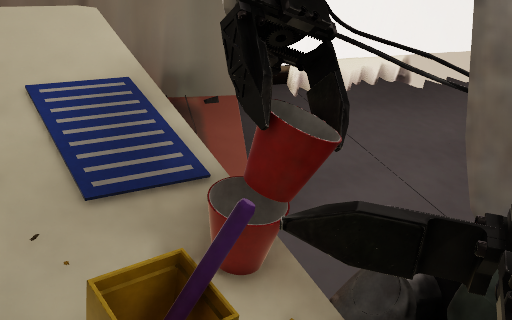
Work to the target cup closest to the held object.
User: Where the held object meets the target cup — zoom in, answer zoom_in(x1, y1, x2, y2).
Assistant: zoom_in(170, 110, 340, 280)
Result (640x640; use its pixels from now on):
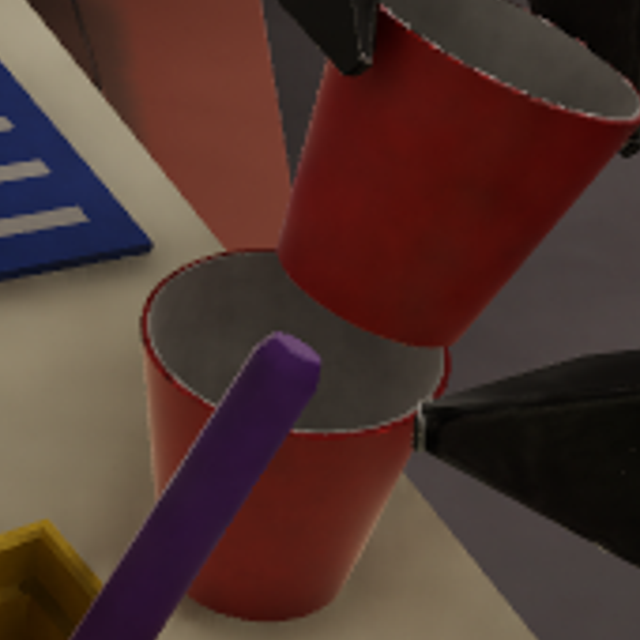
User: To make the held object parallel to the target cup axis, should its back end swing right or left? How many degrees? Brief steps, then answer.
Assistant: Lower end at x=368, y=289
50 mm back along its center line: x=501, y=36
If it were straight, that would be at x=423, y=34
The difference has a component of 78.5 px right
At about 6.21 px/mm, that's 78.5 / 6.21 = 12.6 mm
Its back end leans asin(12.6 / 50) = 15° that way, so its lower end points left
Answer: 15° left
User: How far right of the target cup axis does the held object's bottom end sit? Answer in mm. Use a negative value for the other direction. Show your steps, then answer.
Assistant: Lower end at x=368, y=289, target cup at x=296, y=337
Gap along the axis ≈ 9.6 mm
Pushed straight in, it lands at x=359, y=334
Its miss has a component of 60.6 px right
Scale that way ≈ 5.8 px/mm
Offset = 60.6 / 5.8 = 10.4 mm
Answer: 10.4
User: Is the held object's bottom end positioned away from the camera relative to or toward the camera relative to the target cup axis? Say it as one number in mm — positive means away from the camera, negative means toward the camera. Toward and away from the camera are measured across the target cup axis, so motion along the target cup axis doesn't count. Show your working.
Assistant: Lower end at x=368, y=289, target cup at x=296, y=337
Gap along the axis ≈ 9.6 mm
Pushed straight in, it lands at x=359, y=334
Its miss has a component of 15.1 px away from the camera
Scale that way ≈ 3.36 px/mm
Offset = 15.1 / 3.36 = 4.5 mm
Answer: 4.5
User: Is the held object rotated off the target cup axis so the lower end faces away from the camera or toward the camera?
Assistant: Toward
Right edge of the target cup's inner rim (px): x=441, y=367
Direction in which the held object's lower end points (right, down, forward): [-0.43, 0.84, 0.33]
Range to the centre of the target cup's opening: 37.0 cm
